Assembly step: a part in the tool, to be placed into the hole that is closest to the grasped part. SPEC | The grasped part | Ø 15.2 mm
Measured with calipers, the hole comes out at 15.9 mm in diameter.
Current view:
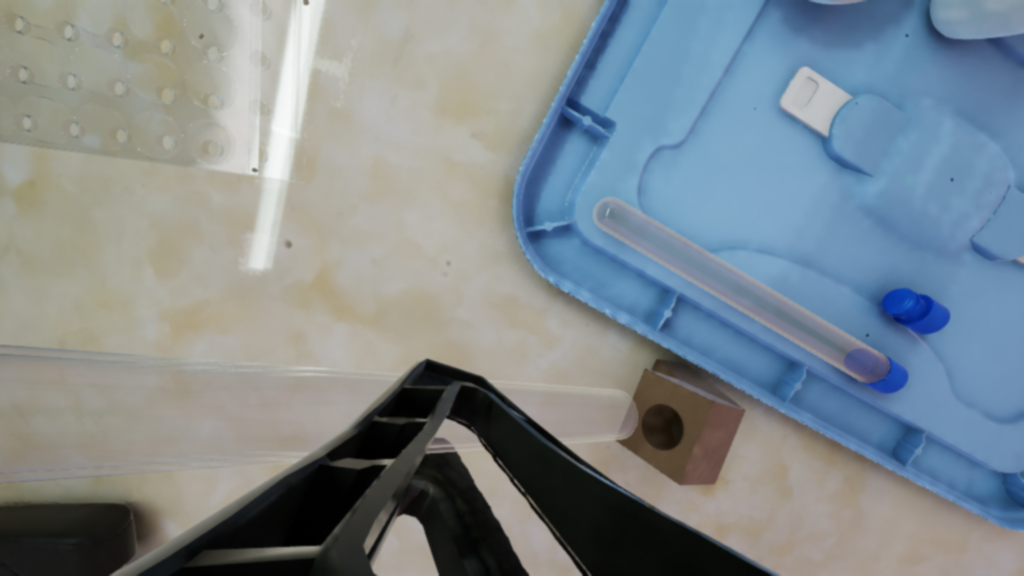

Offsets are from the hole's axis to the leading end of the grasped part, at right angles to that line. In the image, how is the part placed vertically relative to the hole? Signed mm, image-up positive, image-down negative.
+1.6 mm

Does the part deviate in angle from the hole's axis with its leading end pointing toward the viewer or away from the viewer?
away

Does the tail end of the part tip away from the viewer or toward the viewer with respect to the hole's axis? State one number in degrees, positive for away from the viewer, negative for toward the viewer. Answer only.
-2

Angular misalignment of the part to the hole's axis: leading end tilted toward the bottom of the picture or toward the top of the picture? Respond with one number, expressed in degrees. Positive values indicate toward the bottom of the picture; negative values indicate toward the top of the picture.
-5

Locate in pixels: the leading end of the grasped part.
(616, 414)

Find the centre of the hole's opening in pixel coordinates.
(661, 426)

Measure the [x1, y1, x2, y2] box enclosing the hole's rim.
[641, 404, 683, 450]

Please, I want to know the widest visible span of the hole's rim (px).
47 px

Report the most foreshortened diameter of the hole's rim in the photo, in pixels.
41 px

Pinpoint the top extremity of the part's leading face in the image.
(617, 389)

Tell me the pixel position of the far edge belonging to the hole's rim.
(641, 423)

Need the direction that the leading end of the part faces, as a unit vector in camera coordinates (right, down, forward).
[0.71, 0.22, 0.67]

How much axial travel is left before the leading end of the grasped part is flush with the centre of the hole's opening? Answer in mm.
28.0 mm

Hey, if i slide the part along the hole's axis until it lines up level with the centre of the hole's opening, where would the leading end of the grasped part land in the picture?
(659, 421)
